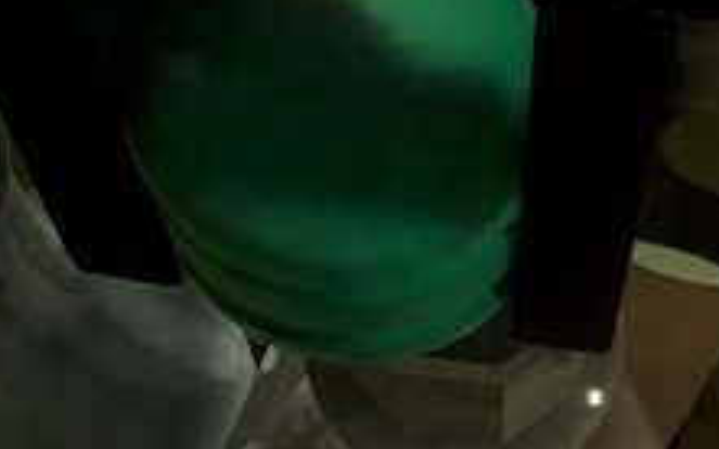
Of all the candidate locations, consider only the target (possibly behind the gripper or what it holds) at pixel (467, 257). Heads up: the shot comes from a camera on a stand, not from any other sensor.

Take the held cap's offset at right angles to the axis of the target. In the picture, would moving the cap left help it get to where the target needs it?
No
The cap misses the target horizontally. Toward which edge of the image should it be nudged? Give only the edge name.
right
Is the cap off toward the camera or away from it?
away
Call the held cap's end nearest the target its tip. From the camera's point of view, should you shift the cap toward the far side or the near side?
The near side
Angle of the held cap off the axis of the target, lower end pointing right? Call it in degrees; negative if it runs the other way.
0
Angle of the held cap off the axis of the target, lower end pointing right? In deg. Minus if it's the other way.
0
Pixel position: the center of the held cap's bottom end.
x=365, y=196
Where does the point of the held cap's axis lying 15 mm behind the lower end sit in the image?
x=345, y=77
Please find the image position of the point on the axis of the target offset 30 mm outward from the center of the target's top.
x=466, y=4
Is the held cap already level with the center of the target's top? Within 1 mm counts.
No
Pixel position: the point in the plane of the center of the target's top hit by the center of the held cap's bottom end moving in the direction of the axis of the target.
x=368, y=221
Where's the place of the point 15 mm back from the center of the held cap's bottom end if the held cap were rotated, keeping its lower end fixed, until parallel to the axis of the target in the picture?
x=346, y=74
